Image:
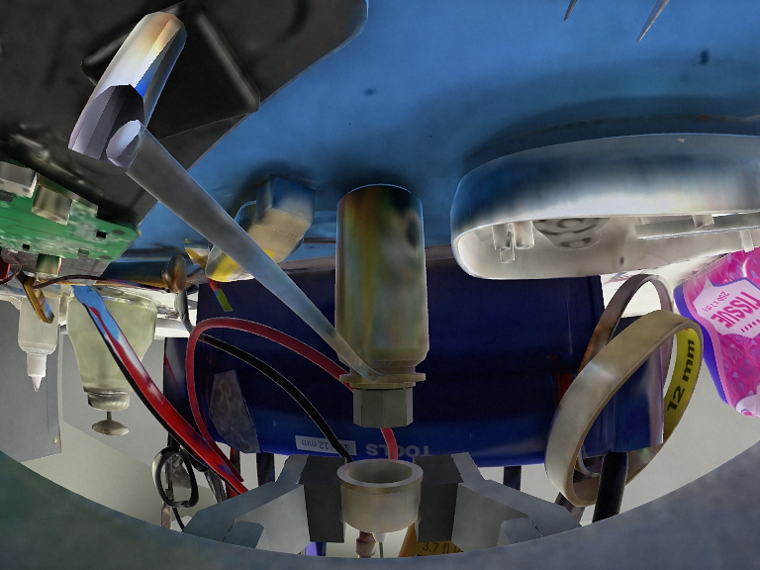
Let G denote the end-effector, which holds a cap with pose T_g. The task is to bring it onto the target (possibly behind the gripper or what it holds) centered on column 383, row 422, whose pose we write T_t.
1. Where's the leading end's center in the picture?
[380, 471]
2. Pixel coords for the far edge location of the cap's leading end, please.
[380, 458]
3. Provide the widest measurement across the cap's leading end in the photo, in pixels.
86
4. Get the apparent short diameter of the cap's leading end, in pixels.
29
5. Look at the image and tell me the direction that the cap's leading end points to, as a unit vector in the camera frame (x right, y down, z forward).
[0.00, -0.98, 0.19]
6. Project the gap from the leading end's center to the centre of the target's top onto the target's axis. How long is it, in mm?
11 mm
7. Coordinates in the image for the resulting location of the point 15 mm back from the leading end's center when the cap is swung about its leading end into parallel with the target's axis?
[381, 526]
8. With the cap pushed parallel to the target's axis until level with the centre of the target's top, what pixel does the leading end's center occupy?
[379, 425]
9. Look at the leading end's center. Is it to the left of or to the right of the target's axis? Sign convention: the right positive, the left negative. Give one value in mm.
-1
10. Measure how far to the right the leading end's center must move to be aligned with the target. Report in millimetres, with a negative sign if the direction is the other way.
1
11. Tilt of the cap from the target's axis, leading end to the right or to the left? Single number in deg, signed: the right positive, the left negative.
0.7
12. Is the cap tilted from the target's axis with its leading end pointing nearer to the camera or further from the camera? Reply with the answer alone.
nearer
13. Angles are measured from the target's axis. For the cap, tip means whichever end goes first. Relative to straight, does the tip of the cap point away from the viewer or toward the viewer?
toward
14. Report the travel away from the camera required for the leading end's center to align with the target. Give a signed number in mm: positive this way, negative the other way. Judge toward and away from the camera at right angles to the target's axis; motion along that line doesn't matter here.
3
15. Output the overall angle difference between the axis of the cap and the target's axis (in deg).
2.0
